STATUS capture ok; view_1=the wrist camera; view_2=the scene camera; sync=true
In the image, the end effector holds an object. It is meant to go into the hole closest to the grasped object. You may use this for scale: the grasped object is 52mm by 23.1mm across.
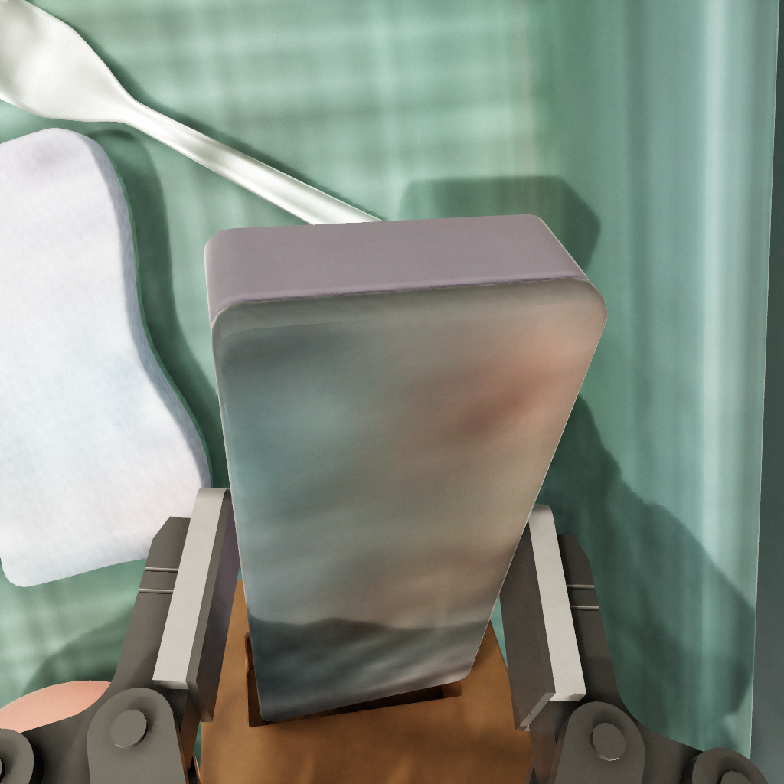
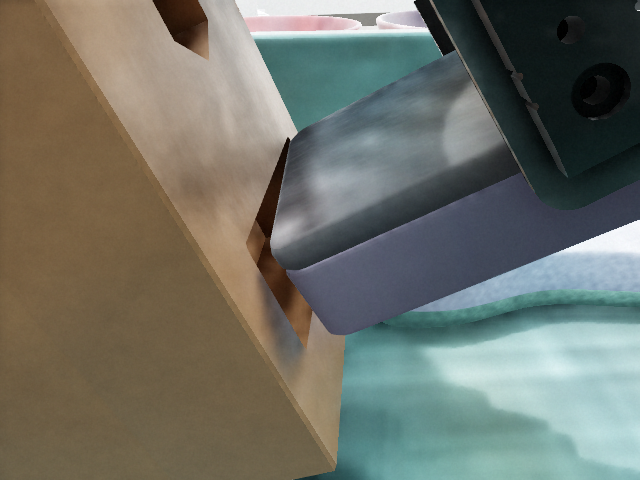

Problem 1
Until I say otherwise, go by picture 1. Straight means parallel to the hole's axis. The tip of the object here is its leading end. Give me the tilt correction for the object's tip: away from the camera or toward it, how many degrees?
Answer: Toward the camera, 5.5°
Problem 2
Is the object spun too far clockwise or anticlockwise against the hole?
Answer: anticlockwise
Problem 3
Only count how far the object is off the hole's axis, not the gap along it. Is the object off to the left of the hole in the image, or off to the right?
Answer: It's off to the right.
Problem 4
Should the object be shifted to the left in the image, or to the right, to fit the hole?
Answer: It should be shifted to the left.
